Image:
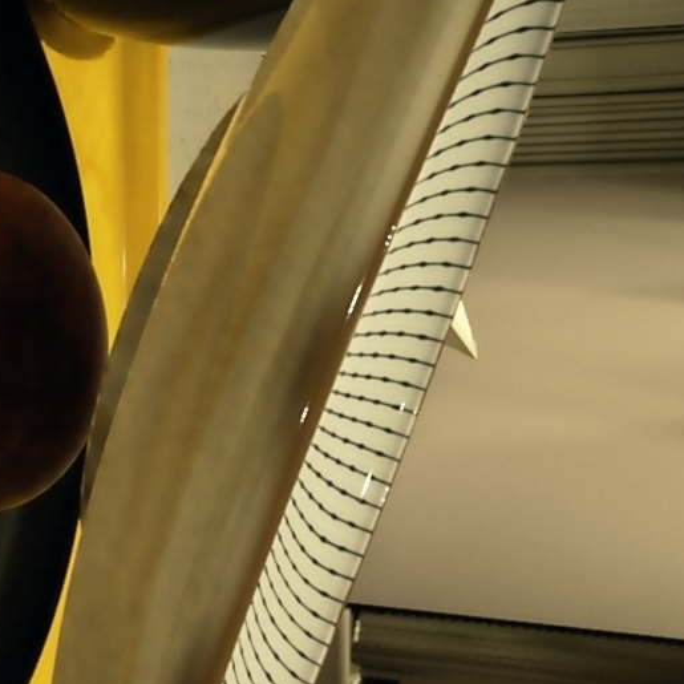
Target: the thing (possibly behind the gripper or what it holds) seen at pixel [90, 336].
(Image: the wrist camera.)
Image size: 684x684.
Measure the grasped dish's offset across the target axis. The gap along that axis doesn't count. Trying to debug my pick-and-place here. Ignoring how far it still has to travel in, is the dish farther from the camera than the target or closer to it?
Farther
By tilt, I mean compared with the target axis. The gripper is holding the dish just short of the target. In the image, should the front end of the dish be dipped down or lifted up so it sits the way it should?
down
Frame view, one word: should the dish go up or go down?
up
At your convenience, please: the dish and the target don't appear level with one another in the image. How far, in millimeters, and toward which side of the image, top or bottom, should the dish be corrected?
Toward the top, 1 mm
